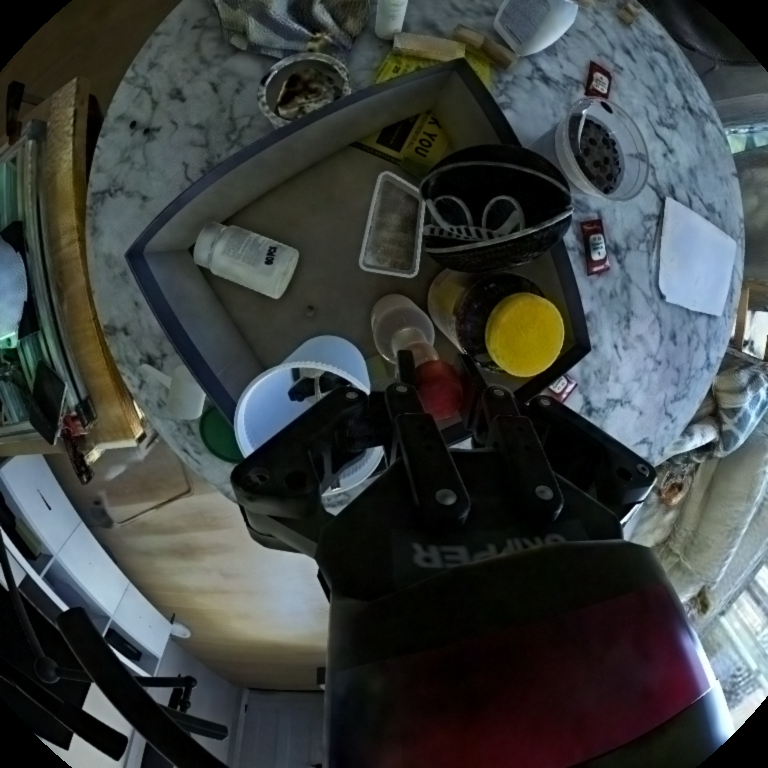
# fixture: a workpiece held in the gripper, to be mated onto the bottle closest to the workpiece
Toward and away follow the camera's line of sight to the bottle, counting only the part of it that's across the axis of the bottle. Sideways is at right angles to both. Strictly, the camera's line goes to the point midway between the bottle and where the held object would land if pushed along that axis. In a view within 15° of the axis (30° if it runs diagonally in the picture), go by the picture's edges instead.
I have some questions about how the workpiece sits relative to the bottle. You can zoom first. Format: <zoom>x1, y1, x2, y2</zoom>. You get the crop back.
<zoom>380, 290, 510, 420</zoom>
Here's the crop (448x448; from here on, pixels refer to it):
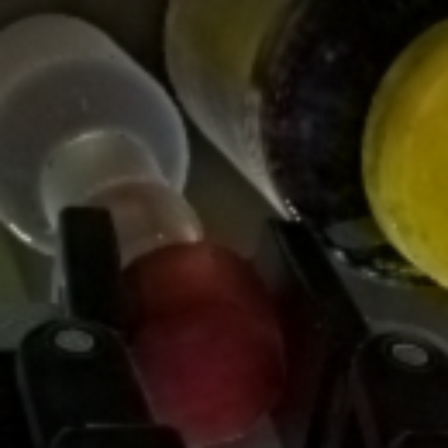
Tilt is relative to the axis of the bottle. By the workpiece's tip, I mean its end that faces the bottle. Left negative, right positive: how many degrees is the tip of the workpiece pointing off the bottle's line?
9°
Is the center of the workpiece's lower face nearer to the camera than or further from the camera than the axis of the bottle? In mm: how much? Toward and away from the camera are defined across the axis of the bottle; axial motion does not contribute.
6 mm nearer
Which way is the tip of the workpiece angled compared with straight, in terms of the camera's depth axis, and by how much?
Toward the camera, 11°
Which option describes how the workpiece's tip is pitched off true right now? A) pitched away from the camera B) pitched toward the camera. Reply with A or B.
B
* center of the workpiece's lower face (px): [184, 315]
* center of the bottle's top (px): [152, 287]
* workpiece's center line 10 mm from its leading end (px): [193, 359]
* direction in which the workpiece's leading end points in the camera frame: [-0.02, -0.58, 0.81]
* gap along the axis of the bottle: 30 mm
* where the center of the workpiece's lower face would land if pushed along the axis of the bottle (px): [147, 248]
